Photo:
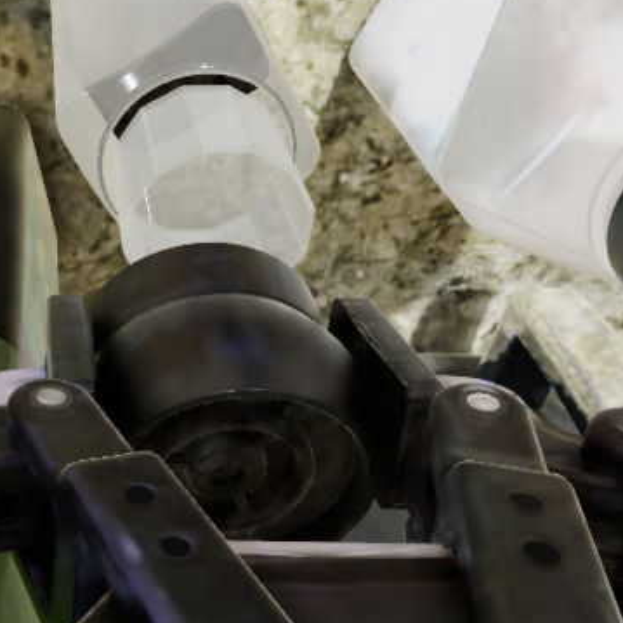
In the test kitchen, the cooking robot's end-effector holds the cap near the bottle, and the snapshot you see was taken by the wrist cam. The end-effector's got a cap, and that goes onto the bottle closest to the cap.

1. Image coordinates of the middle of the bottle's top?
(217, 231)

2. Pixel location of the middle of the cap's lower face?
(195, 341)

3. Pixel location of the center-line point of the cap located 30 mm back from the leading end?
(222, 454)

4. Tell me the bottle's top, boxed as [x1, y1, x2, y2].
[123, 145, 313, 307]

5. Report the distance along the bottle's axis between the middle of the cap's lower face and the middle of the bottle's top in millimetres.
28.6 mm

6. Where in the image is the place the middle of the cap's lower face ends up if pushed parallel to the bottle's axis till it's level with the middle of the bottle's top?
(177, 261)

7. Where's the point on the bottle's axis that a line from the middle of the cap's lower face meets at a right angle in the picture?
(241, 310)

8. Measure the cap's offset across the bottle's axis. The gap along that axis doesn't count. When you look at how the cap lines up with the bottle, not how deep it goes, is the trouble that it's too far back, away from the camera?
Yes
